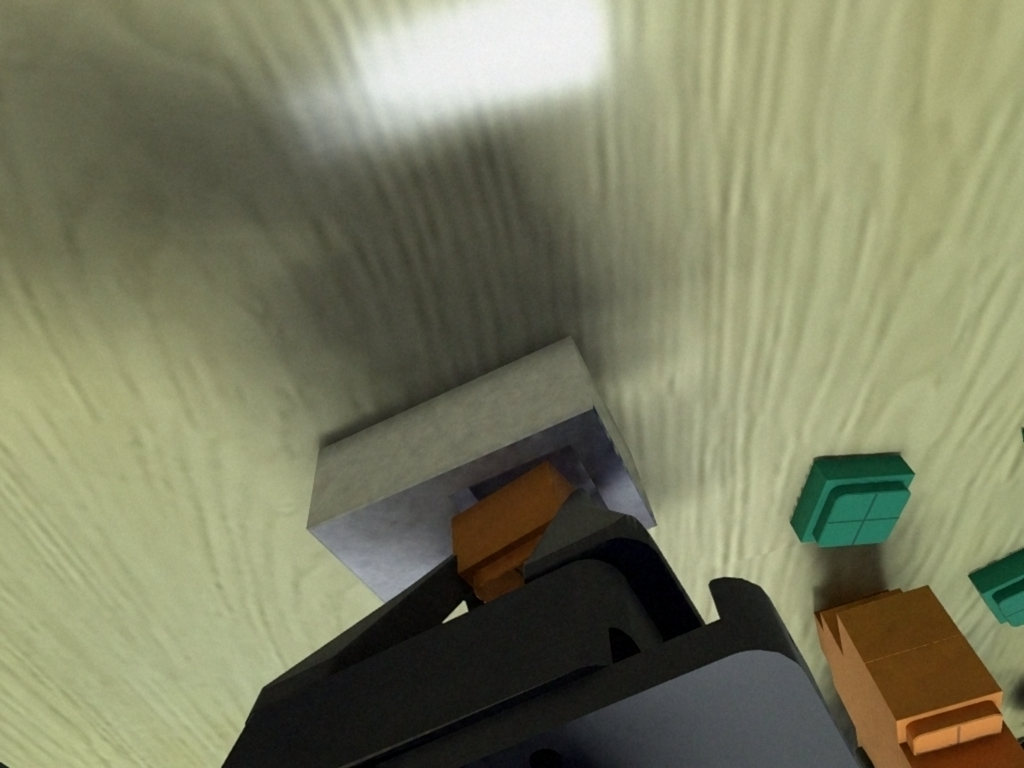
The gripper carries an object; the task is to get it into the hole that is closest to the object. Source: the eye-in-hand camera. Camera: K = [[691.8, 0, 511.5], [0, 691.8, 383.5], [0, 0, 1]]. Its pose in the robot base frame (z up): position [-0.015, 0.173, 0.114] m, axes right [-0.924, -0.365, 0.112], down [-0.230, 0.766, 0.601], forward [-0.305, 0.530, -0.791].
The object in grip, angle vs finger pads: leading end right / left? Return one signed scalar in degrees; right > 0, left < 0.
0
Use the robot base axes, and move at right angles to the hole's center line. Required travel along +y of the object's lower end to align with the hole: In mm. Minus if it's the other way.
-2.7
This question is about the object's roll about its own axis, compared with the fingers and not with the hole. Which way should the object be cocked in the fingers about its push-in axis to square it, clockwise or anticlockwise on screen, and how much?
clockwise, 5°
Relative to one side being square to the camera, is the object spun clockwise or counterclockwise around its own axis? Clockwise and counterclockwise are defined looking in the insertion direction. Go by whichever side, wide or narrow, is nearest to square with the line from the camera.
counterclockwise
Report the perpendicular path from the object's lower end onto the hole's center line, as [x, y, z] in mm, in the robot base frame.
[-0.1, -2.7, 0.0]
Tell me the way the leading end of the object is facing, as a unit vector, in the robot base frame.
[-0.02, 0.02, -1.00]
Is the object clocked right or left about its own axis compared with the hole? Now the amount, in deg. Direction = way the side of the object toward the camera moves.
10° left
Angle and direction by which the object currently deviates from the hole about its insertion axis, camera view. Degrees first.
10° counterclockwise
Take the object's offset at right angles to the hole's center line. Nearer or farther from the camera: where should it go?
nearer
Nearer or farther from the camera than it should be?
farther
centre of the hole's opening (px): x=535, y=510
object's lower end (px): x=532, y=521
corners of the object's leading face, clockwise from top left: x=450, y=518, x=547, y=460, x=610, y=524, x=519, y=575
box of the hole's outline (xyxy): [447, 443, 617, 568]
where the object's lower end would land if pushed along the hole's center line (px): x=531, y=517
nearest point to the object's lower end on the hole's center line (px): x=536, y=515
